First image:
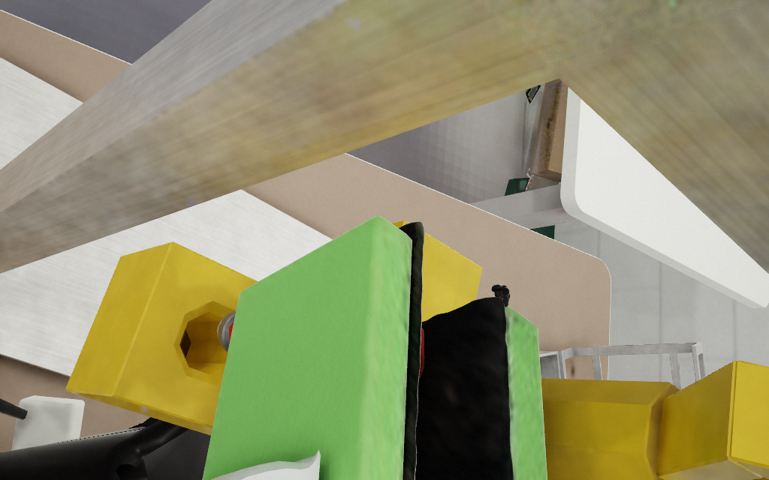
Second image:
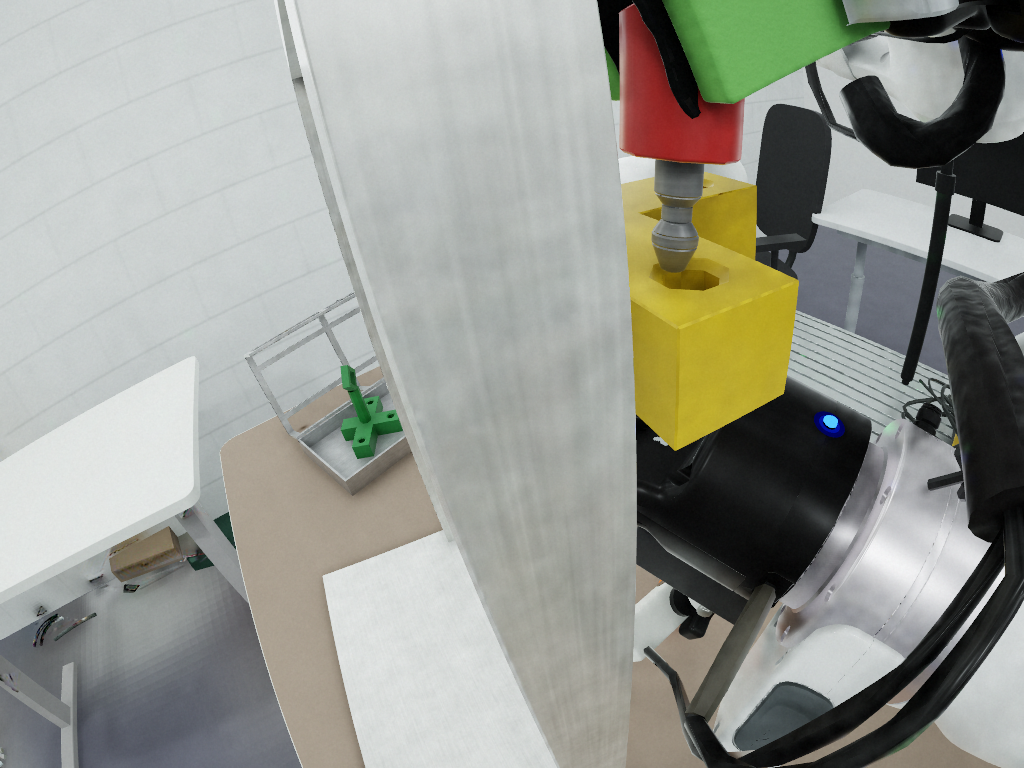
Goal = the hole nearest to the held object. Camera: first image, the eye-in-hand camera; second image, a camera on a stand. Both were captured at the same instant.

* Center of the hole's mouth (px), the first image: [213, 342]
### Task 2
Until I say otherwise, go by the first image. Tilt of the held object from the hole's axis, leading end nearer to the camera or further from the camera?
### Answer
Further
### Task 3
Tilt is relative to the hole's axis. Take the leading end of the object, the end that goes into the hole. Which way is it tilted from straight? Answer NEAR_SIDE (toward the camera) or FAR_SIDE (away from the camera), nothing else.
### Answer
FAR_SIDE
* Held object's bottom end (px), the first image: [227, 329]
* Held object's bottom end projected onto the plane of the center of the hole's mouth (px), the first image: [225, 329]
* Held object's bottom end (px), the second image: [672, 269]
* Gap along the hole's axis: 1 mm
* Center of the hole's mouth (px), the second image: [689, 272]
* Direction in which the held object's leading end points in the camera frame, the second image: [0.03, 0.85, 0.52]
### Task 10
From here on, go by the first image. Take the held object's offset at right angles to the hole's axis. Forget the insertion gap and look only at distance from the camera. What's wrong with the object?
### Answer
Too far from the camera.
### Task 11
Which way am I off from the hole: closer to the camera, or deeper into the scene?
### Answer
Deeper into the scene.
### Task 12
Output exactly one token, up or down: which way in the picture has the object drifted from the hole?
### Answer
up
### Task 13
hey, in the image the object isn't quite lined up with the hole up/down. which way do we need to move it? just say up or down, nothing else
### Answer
down
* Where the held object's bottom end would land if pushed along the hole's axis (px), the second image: [672, 274]
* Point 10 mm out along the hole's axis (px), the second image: [688, 209]
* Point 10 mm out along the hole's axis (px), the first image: [246, 341]
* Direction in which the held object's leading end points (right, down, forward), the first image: [-0.61, -0.02, 0.79]
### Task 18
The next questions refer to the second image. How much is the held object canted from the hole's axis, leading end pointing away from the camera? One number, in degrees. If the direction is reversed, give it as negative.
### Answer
-6
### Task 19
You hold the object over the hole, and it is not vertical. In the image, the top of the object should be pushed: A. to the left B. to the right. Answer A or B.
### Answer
A
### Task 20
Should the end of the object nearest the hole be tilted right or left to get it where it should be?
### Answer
right
